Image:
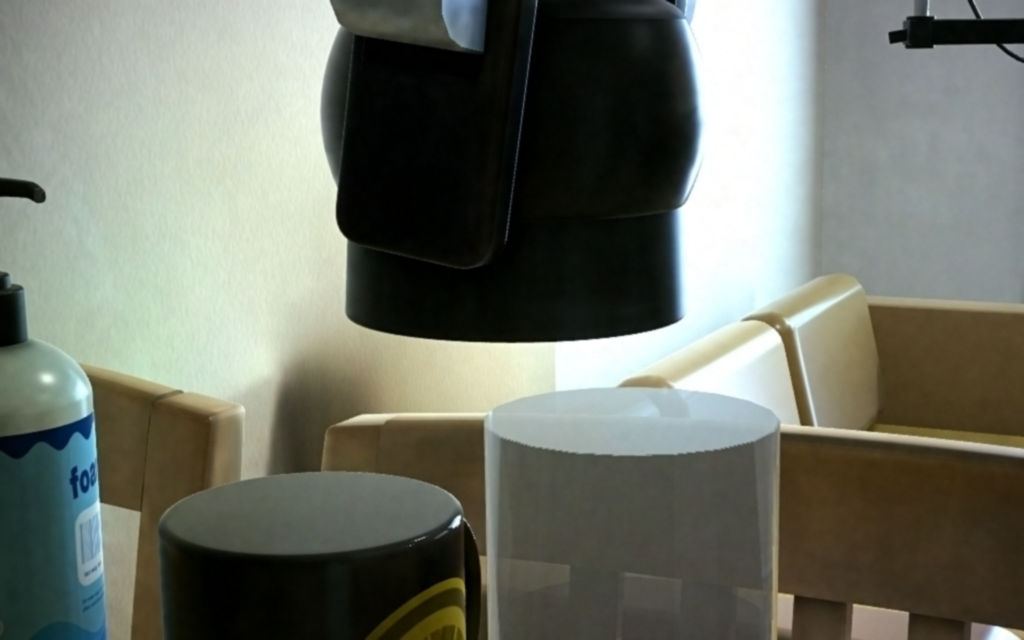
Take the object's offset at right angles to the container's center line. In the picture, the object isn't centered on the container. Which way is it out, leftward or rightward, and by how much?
Leftward, 16.1 mm
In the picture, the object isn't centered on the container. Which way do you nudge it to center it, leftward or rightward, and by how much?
Rightward, 16.1 mm
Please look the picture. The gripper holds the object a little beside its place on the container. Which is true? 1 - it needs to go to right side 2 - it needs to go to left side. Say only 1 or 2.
1
